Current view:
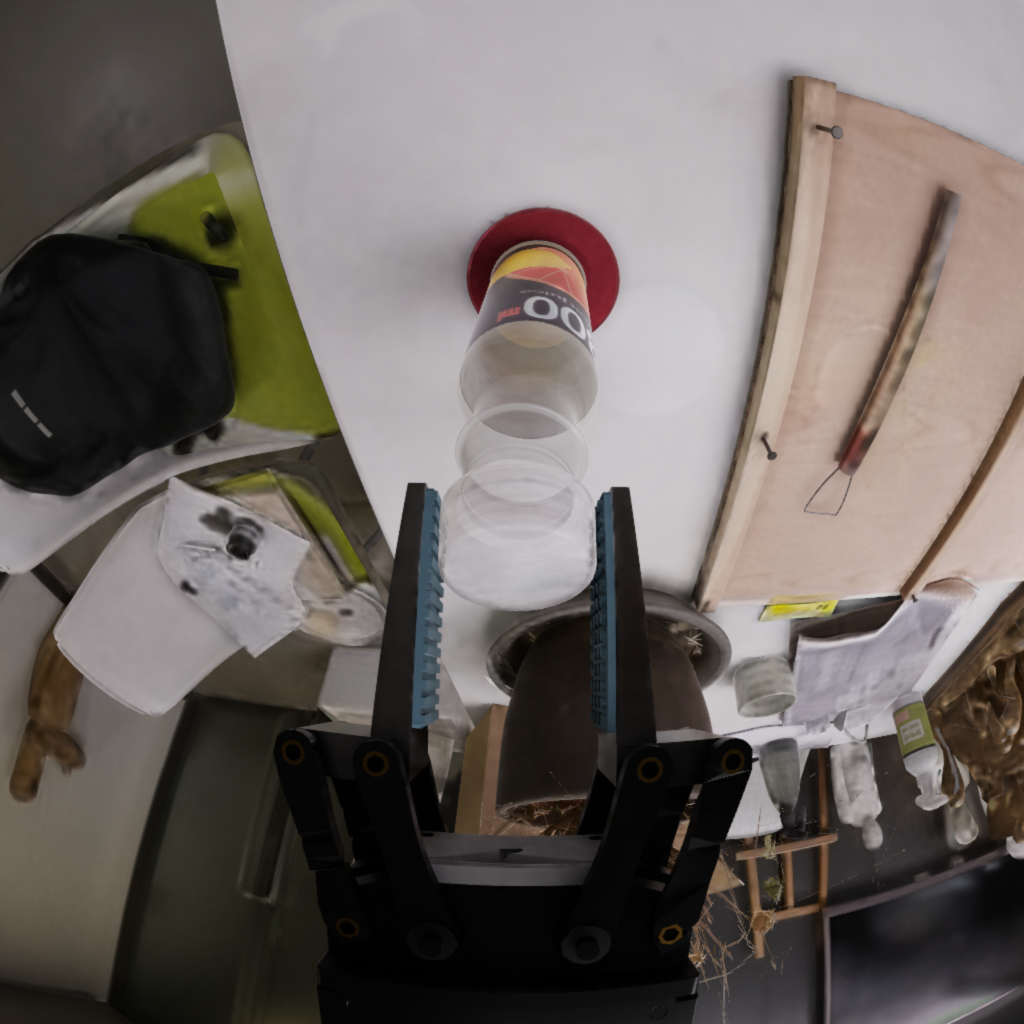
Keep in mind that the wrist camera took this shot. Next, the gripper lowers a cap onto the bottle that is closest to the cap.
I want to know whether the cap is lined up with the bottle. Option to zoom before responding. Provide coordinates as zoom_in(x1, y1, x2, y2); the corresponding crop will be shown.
zoom_in(400, 350, 670, 620)
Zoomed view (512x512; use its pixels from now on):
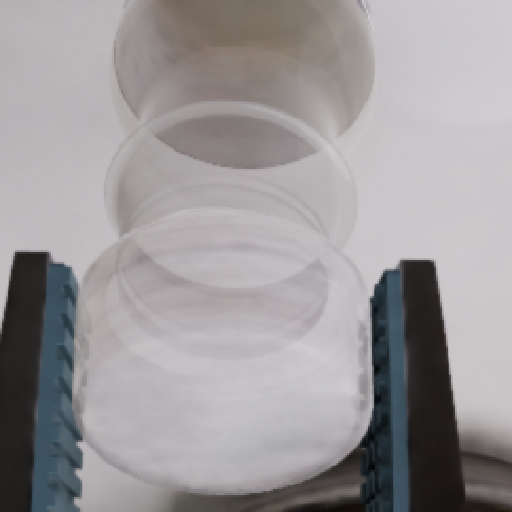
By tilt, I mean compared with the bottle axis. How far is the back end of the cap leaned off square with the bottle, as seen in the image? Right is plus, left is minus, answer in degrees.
4°
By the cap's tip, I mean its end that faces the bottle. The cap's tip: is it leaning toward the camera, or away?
toward
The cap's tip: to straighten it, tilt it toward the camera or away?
Away, by 4°.
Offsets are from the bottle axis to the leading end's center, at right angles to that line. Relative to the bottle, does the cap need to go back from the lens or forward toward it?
Back from the lens, 2 mm.
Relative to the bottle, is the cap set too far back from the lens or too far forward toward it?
Too far forward toward the lens, 2 mm.
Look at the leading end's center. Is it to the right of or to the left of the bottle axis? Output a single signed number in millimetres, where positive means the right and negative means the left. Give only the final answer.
0
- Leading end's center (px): [222, 309]
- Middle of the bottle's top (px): [223, 275]
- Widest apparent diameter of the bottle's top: 217 px
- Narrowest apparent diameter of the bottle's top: 157 px
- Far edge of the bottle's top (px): [215, 348]
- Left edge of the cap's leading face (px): [76, 303]
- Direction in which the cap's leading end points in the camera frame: [0.01, -0.76, 0.64]
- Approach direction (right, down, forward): [0.08, -0.71, 0.70]
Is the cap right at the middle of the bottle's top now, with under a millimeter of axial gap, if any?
No
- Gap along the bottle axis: 9 mm
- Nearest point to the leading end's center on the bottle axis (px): [218, 316]
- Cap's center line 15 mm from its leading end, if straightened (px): [215, 389]
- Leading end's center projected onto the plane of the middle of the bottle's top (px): [226, 267]
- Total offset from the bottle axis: 2 mm
